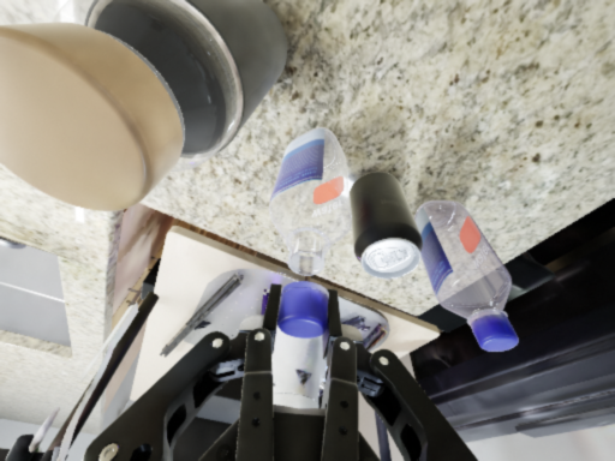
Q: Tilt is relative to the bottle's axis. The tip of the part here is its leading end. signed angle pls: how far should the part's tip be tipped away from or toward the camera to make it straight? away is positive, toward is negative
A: +5°

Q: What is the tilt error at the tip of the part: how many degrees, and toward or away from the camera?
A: 5° toward the camera

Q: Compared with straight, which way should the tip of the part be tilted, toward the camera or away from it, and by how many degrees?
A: Away from the camera, 5°

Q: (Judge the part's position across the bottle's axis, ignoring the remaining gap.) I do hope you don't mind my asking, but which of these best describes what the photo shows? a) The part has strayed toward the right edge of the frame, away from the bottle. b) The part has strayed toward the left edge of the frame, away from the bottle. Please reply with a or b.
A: a

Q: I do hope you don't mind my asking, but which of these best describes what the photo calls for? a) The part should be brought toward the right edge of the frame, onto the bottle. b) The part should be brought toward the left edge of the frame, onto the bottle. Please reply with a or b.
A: b

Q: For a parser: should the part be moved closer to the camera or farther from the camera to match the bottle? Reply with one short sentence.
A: It should be moved closer to the camera.

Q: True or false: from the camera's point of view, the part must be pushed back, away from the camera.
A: False

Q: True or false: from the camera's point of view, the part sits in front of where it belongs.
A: False
